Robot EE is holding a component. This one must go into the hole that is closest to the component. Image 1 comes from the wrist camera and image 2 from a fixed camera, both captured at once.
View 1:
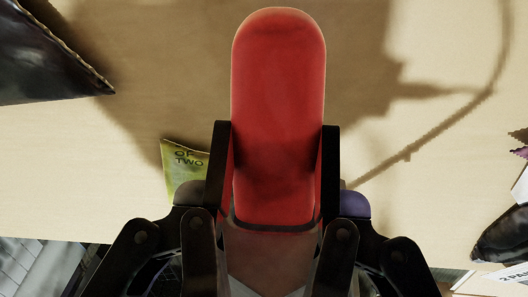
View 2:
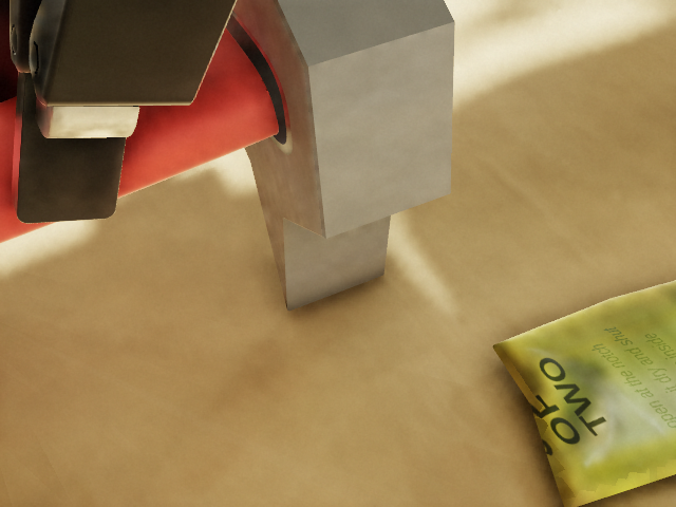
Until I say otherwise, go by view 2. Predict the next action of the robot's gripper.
Swing the component's back end 5° up in the image and 2° towards the camera, pivoting on its leading end. Then guide it straight in.
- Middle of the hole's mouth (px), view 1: (274, 211)
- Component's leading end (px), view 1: (273, 210)
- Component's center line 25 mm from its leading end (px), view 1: (274, 179)
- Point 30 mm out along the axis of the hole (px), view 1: (276, 177)
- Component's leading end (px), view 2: (246, 73)
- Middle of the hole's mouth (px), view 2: (249, 72)
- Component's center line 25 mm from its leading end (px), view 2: (153, 110)
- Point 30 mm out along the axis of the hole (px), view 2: (135, 106)
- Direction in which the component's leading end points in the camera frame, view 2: [0.89, -0.41, 0.20]
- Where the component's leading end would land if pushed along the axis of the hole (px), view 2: (250, 71)
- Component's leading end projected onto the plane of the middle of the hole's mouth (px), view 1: (273, 211)

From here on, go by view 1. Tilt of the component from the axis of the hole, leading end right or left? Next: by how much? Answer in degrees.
1° right

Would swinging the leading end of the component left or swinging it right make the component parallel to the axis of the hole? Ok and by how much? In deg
1° left
